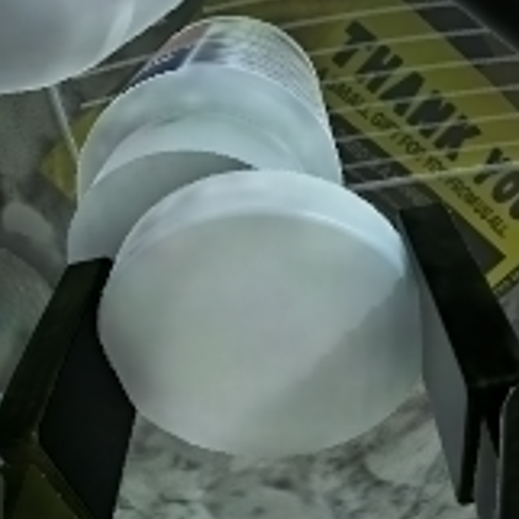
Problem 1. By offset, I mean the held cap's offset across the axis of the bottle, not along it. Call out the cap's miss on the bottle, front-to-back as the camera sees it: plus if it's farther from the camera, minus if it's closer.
+2 mm
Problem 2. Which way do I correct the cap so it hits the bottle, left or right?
left
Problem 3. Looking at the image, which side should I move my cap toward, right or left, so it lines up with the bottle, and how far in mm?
Left, 12 mm
